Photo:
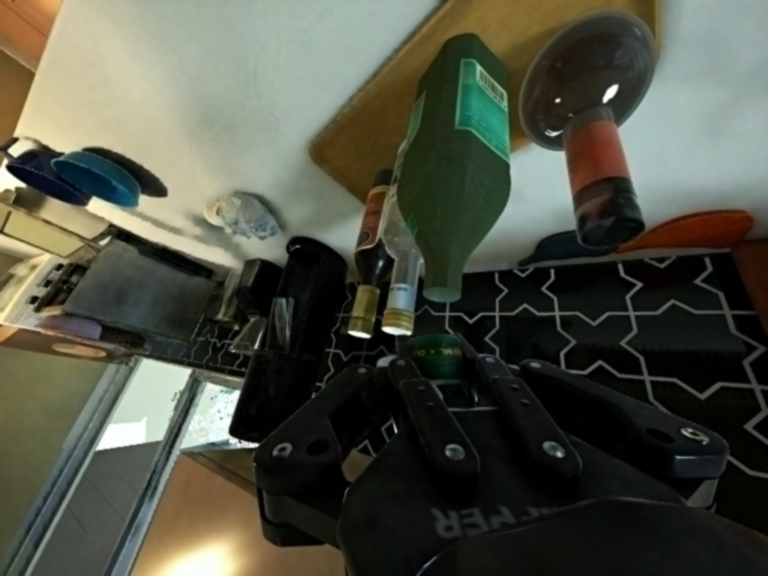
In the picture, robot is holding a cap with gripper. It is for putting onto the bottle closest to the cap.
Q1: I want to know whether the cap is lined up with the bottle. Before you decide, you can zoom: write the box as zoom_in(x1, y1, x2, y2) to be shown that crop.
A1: zoom_in(350, 220, 530, 400)
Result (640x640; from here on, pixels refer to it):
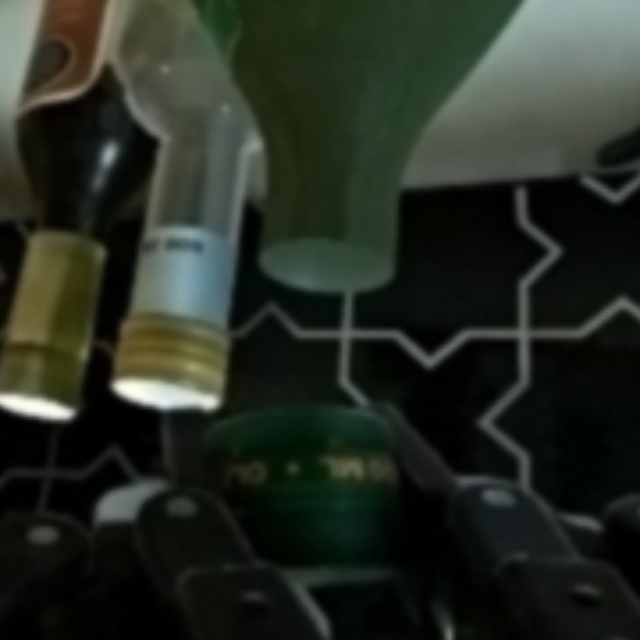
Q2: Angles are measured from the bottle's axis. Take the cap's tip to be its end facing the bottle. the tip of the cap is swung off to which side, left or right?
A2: left
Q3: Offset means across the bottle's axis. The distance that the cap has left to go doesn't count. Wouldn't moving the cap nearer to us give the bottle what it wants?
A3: No
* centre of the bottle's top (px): [325, 267]
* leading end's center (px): [293, 429]
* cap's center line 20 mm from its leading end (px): [307, 556]
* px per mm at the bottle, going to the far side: 2.1
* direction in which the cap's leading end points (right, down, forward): [-0.02, -0.90, 0.43]
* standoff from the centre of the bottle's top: 3.37 cm
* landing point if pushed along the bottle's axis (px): [311, 245]
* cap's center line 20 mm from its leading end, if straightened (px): [281, 555]
